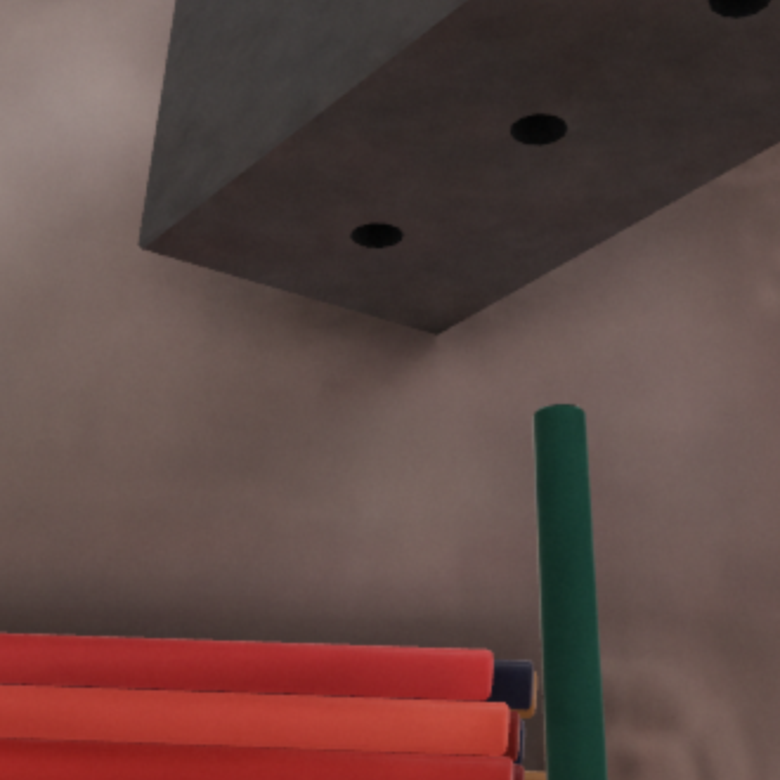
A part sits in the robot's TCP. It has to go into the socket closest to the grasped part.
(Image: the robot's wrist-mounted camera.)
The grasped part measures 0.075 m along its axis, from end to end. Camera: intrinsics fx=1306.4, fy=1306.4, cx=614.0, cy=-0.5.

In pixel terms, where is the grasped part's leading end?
x=558, y=410

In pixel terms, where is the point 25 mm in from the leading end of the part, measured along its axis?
x=573, y=709

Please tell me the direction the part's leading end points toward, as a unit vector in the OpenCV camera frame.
[-0.07, -0.84, 0.54]

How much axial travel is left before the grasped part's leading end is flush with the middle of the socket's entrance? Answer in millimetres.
31.2 mm

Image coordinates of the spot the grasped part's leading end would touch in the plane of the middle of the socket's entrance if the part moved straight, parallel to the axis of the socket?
x=542, y=130

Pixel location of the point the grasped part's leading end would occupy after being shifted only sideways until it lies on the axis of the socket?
x=555, y=410

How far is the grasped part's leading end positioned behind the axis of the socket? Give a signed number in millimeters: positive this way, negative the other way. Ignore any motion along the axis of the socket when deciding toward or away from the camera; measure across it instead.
0.2

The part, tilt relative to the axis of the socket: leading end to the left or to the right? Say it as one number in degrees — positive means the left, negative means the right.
-1

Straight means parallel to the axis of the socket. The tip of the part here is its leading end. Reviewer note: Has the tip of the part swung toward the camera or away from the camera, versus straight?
The tip has swung 5° toward the camera.

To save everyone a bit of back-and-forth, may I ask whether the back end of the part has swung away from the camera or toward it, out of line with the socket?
Away

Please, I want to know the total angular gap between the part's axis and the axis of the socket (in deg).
5 degrees
